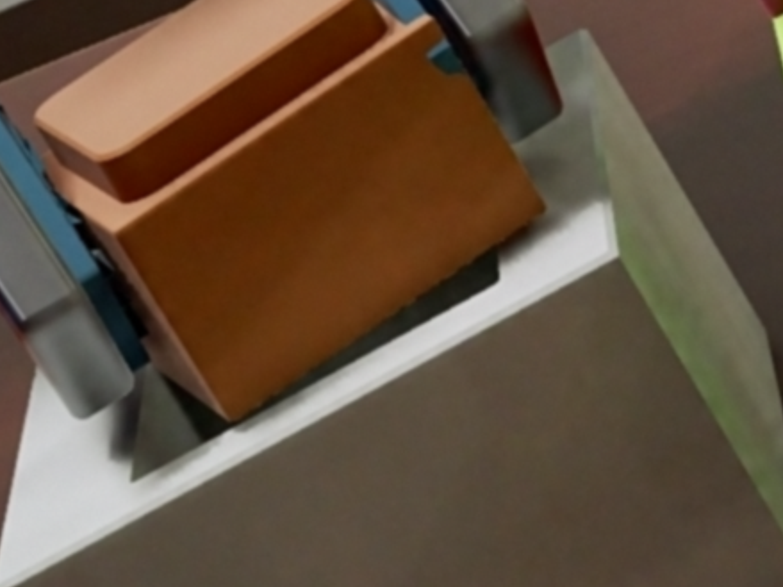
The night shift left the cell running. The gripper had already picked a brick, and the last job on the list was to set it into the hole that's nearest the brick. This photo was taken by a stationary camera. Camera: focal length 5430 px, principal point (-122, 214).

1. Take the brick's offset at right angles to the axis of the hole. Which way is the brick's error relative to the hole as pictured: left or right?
Right
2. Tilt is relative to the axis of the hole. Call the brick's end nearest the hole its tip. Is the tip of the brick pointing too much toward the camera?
No
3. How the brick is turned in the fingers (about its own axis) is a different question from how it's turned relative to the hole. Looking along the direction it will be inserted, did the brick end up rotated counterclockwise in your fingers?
Yes
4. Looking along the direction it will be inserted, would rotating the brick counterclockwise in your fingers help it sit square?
No
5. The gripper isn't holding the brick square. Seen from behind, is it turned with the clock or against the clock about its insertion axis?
It's turned against the clock.
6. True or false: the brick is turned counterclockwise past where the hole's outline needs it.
True
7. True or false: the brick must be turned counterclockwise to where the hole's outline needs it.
False
